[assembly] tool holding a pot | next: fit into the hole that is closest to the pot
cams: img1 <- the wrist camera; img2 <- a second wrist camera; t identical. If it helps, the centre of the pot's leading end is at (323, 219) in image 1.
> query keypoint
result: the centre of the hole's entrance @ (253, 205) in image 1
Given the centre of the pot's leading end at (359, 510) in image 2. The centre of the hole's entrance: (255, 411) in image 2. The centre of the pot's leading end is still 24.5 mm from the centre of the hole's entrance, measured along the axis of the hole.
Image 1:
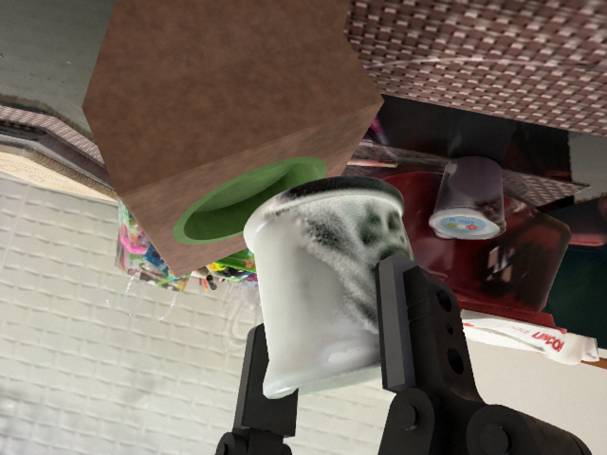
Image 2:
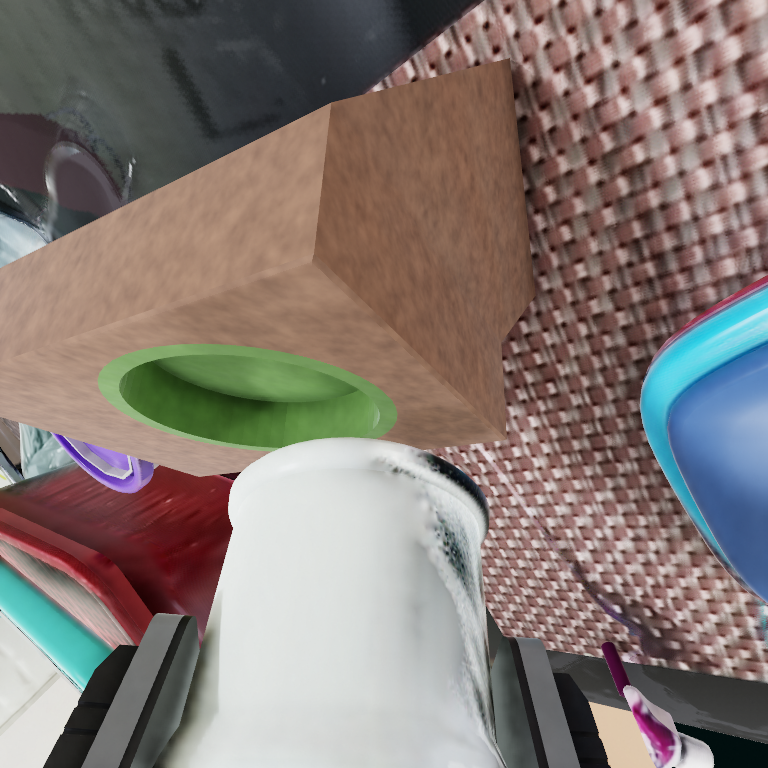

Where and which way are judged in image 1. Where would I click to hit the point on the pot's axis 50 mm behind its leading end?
(353, 345)
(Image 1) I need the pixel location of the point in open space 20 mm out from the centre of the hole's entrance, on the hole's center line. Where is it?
(272, 243)
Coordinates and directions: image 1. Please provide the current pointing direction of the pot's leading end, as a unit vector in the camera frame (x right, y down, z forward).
[-0.19, -0.89, 0.42]
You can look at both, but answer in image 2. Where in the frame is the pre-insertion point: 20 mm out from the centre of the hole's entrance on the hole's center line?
(244, 485)
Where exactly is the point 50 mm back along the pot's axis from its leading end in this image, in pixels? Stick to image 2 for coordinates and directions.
(338, 745)
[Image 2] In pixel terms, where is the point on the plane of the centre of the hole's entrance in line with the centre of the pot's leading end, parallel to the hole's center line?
(365, 420)
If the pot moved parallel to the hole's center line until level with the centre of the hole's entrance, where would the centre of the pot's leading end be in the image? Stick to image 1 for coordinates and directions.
(296, 168)
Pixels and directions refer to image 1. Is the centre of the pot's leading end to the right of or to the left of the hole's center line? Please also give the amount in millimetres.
Right, 24 mm
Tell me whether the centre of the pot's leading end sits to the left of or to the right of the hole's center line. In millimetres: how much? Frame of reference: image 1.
Right, 24 mm
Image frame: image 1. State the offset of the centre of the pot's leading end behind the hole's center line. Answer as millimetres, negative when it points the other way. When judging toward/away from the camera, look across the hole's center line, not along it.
-18
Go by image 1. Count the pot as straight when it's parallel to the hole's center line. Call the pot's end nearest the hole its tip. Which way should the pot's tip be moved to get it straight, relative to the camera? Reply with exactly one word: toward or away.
toward
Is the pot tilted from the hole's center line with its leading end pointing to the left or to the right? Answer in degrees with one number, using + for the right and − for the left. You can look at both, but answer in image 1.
14
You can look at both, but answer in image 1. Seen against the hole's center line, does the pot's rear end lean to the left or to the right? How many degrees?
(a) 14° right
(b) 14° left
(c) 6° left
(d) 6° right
b
